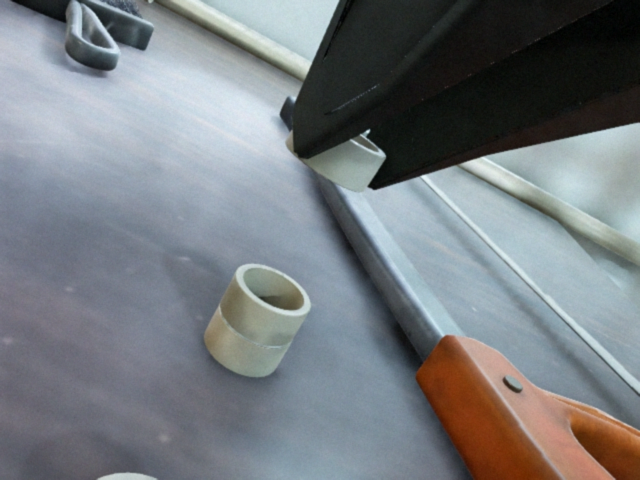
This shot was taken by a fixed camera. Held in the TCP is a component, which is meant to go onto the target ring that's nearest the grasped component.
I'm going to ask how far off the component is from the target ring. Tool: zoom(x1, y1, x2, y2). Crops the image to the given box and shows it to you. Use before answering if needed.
zoom(180, 110, 450, 380)
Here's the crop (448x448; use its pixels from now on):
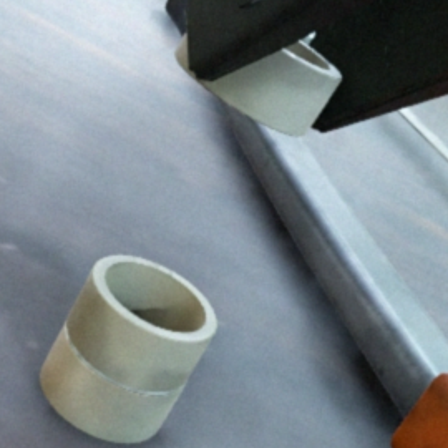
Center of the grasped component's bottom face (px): x=239, y=94
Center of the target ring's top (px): x=156, y=295
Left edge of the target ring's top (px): x=94, y=262
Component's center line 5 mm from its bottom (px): x=259, y=63
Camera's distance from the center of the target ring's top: 14.6 cm
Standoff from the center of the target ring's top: 3.48 cm
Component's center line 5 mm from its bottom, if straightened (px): x=257, y=62
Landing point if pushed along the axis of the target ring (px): x=132, y=292
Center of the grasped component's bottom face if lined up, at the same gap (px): x=264, y=102

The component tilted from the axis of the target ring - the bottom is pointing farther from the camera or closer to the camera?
Closer

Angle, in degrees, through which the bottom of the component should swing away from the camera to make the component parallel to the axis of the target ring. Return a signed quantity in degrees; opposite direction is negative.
4

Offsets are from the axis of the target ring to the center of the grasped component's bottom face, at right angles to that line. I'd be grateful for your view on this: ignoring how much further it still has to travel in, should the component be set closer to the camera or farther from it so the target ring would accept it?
farther

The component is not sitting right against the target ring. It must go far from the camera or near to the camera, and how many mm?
Far from the camera, by 2.6 mm.

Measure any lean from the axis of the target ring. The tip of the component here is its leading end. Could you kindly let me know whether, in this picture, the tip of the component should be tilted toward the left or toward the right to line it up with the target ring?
The tip should be tilted toward the right.

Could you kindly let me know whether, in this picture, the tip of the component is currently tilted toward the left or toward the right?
The tip is tilted toward the left.
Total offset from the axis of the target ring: 0.43 cm
